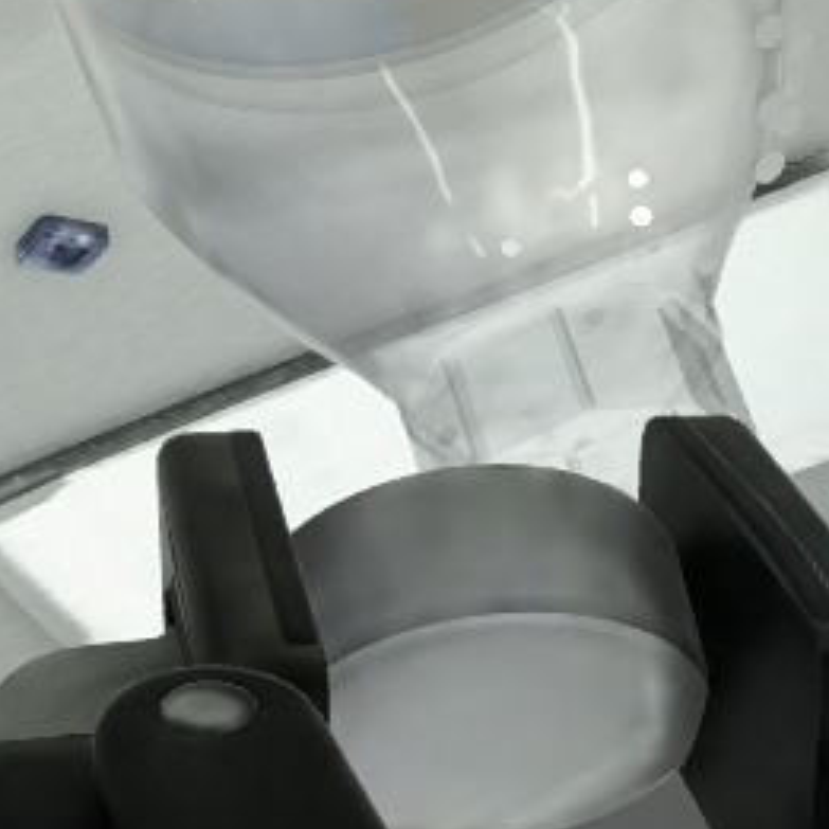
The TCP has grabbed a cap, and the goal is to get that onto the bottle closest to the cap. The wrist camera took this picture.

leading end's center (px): [459, 587]
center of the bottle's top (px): [596, 480]
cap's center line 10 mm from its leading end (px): [483, 714]
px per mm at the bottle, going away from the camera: 6.0
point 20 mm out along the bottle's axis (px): [684, 734]
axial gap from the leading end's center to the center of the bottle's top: 9 mm
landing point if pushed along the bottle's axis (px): [425, 472]
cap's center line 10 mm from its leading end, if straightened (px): [499, 722]
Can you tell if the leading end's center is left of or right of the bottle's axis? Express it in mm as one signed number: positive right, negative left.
-11
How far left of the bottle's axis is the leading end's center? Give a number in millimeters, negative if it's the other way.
11
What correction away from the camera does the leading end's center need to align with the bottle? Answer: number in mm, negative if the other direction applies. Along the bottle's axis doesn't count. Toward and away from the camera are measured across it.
9
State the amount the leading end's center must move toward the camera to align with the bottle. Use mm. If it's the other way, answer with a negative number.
-9
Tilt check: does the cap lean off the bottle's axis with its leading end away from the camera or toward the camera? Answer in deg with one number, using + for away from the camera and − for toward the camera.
9
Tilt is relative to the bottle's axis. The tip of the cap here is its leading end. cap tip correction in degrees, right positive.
-5
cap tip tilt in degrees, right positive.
5
